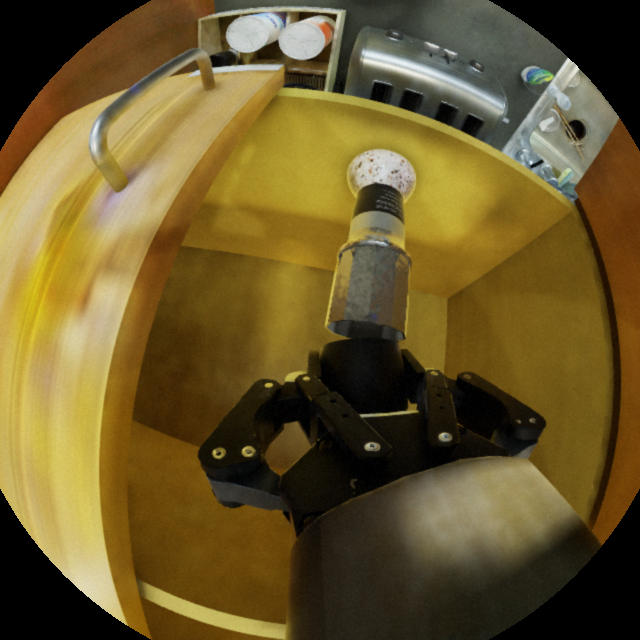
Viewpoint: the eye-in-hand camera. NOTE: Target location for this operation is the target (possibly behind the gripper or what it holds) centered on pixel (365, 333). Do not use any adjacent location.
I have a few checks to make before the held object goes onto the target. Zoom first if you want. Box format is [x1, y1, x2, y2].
[270, 270, 430, 430]
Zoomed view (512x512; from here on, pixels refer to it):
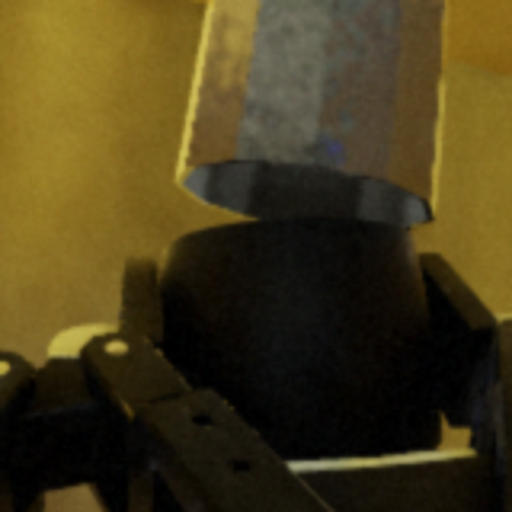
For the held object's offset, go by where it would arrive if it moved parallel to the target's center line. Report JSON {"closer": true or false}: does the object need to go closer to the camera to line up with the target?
{"closer": true}
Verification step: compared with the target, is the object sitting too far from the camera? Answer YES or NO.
YES
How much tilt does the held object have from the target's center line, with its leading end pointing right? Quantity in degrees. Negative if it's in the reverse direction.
-11
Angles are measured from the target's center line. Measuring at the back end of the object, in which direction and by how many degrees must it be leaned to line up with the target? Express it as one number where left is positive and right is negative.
+11°
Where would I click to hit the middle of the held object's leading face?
(288, 244)
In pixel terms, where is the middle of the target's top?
(304, 202)
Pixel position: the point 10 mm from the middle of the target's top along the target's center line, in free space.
(296, 253)
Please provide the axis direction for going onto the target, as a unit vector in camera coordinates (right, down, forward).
[0.18, -0.95, 0.27]
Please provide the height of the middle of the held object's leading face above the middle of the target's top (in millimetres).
6 mm
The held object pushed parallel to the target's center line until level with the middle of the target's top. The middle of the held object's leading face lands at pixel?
(293, 217)
